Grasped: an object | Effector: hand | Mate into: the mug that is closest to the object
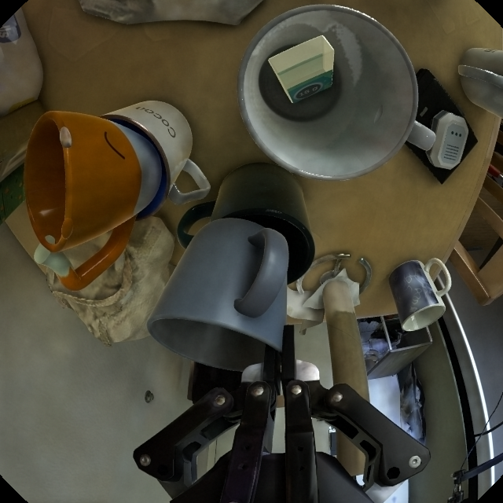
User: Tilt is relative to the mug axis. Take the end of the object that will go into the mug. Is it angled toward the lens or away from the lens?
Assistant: Toward the lens
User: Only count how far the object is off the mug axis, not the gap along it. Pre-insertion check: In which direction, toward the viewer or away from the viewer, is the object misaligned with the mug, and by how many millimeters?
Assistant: Toward the viewer, 6.5 mm
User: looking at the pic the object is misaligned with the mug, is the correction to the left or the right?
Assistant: to the right
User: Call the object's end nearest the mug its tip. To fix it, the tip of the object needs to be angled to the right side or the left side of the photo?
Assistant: It needs to be angled to the left side.
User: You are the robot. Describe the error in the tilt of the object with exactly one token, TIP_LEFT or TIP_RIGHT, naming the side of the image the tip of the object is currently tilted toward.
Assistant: TIP_RIGHT
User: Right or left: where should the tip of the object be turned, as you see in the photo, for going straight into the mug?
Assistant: left
